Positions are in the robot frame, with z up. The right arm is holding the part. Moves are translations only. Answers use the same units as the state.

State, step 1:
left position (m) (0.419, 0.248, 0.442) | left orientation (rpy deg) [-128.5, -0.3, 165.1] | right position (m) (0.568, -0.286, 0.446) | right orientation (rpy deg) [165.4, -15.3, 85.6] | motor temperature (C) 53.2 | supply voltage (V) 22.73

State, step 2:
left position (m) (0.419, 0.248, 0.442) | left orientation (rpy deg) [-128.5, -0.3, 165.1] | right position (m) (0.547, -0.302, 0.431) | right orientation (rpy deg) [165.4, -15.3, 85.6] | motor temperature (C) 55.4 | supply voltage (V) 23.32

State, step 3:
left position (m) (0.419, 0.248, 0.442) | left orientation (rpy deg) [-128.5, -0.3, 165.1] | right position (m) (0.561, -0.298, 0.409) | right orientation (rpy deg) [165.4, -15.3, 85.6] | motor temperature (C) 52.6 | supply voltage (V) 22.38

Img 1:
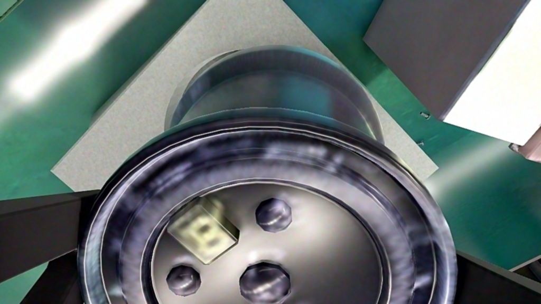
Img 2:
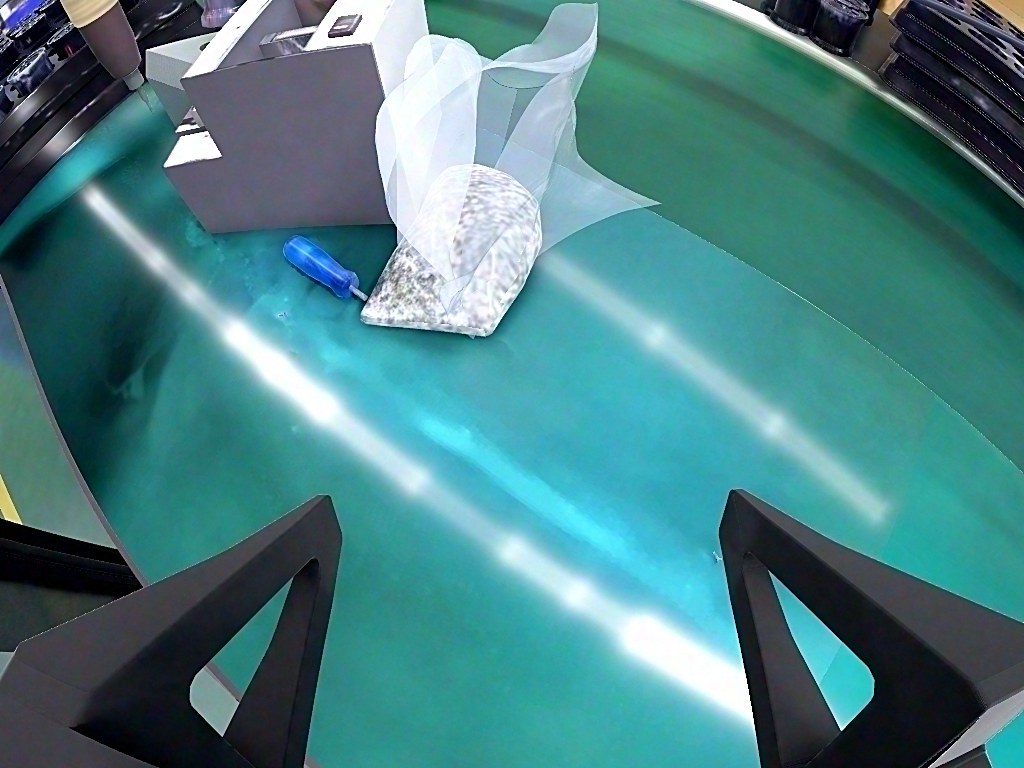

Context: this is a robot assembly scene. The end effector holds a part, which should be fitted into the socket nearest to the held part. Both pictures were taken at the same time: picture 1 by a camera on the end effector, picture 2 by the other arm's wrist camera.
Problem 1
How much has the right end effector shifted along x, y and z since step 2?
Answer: (0.014, 0.004, -0.022)

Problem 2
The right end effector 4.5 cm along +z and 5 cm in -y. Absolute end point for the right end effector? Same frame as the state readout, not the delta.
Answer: (0.561, -0.348, 0.454)
